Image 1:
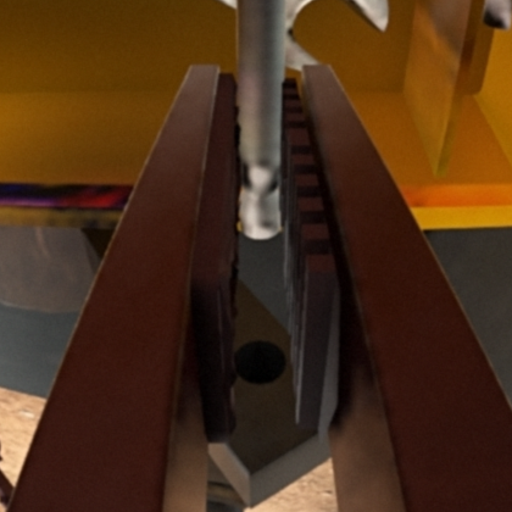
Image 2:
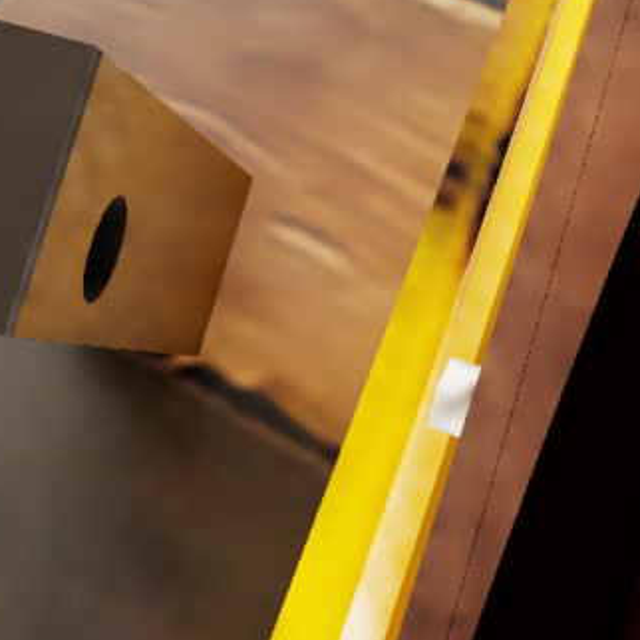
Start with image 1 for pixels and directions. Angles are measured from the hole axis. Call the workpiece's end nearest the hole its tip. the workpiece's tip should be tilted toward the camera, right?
no
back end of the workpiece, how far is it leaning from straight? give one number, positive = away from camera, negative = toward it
+3°
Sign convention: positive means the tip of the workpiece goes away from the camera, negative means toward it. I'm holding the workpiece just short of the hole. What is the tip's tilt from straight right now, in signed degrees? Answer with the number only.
-3
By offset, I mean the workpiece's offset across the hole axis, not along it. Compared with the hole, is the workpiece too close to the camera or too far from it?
Too far
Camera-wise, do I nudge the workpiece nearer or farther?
nearer
